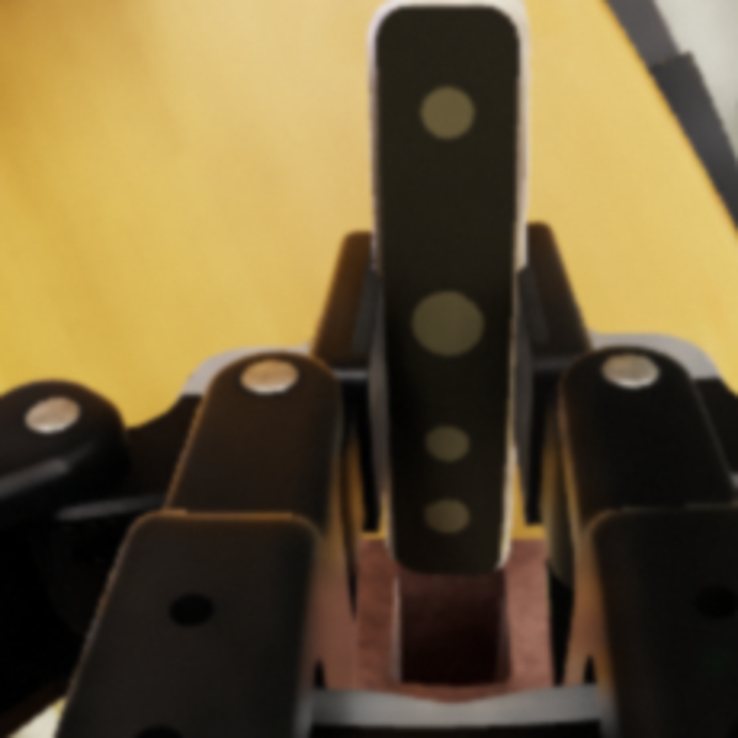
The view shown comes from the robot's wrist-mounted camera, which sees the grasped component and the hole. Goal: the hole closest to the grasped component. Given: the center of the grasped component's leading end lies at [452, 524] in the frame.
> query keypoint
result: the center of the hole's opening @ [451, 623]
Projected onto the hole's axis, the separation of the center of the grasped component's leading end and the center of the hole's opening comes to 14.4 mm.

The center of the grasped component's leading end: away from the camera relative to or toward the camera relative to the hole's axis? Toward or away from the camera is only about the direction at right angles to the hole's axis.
away
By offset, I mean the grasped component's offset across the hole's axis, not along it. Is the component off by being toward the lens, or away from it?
Away from the lens, 8.4 mm.
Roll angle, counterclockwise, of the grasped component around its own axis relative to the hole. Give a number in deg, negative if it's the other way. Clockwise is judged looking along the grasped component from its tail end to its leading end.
-4.0
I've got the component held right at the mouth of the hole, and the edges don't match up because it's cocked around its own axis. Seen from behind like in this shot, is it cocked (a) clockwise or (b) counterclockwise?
a
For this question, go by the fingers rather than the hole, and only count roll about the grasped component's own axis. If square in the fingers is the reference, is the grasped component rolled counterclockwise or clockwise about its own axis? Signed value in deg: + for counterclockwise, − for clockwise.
-4.5
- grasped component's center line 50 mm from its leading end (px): [454, 229]
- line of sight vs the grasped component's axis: 47.6°
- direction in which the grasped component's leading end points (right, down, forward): [0.01, 0.95, 0.31]
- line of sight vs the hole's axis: 40.6°
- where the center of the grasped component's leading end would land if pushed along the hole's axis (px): [450, 586]
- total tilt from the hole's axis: 0.5°
